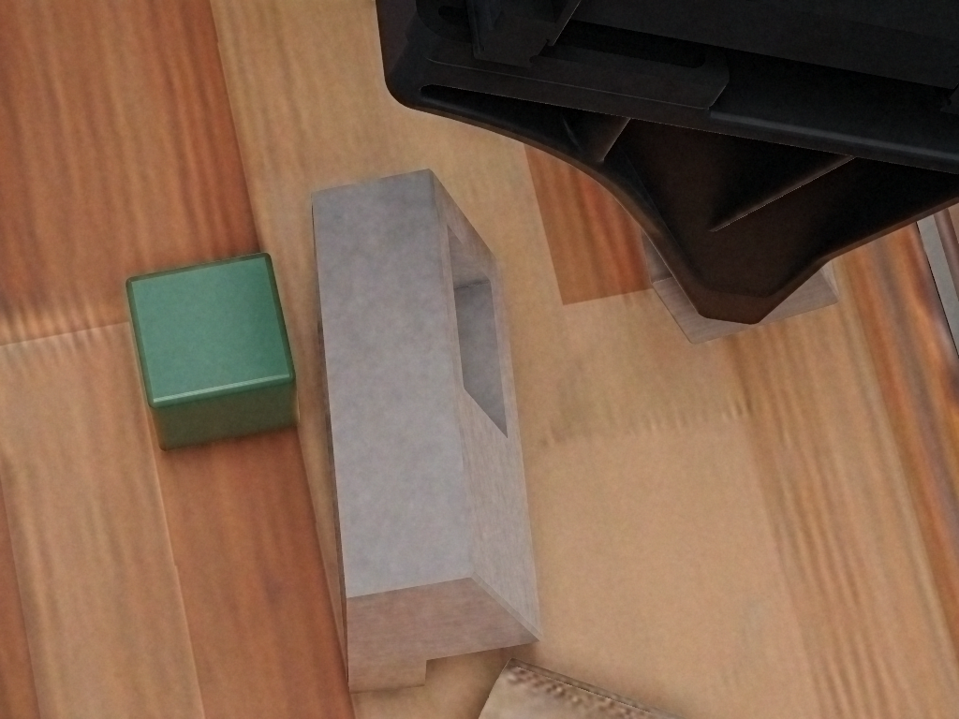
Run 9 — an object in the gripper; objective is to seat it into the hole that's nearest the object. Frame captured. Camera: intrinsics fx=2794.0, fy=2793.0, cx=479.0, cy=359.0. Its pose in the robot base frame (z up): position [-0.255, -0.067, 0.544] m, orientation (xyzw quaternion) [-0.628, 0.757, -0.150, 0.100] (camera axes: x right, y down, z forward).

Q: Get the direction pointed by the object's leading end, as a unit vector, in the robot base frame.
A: [0.00, 0.94, -0.35]
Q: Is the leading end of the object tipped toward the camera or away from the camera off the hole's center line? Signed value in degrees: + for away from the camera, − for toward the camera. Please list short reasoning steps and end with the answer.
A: If it were straight, the object would be seen about 82° from end-on
It's seen about 81° from end-on
Its tail end leans 82 - 81 = 1° toward the camera, so its leading end points away from the camera
So: +1
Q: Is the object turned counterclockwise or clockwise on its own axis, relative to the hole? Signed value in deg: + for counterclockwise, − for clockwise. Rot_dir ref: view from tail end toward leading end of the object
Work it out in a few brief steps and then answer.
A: Across its leading end, its midline runs from (641, 177) to (670, 316)
Matched to the hole, that would run from (639, 174) to (672, 318)
So it's rolled about 5° clockwise
So: -5
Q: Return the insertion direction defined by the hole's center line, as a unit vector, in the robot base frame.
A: [0.09, 0.95, -0.29]
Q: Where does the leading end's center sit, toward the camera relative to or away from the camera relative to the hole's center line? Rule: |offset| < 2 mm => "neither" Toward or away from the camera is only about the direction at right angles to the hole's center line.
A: neither
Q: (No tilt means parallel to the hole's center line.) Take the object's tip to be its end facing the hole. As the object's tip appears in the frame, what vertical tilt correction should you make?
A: Tip tilted up
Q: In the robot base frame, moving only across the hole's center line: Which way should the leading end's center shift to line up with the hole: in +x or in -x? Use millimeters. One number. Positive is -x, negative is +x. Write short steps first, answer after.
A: Move down in the image ≈ 9.7 mm, along [-0.93, -0.02, -0.36]
Move away from the camera ≈ -1.3 mm, along [0.35, -0.30, -0.89]
x: 9.7 × -0.93 + -1.3 × 0.35 = -9.5 mm
So: +9.5
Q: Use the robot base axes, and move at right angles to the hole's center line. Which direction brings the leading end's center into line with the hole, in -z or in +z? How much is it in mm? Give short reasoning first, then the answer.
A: Move down in the image ≈ 9.7 mm, along [-0.93, -0.02, -0.36]
Move away from the camera ≈ -1.3 mm, along [0.35, -0.30, -0.89]
z: 9.7 × -0.36 + -1.3 × -0.89 = -2.3 mm
So: -z, 2.3 mm
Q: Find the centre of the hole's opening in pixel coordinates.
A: (477, 332)
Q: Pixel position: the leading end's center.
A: (656, 246)
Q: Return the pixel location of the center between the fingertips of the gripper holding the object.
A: (712, 250)
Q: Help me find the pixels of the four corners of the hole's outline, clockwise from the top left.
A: (446, 223), (490, 281), (507, 438), (463, 388)
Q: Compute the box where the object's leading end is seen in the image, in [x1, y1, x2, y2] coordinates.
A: [619, 142, 691, 346]
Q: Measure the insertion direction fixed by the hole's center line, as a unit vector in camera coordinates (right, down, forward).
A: [-0.96, 0.18, 0.21]
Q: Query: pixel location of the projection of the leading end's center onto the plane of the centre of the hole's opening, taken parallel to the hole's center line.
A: (469, 281)
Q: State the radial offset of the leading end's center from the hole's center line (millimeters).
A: 9.8 mm
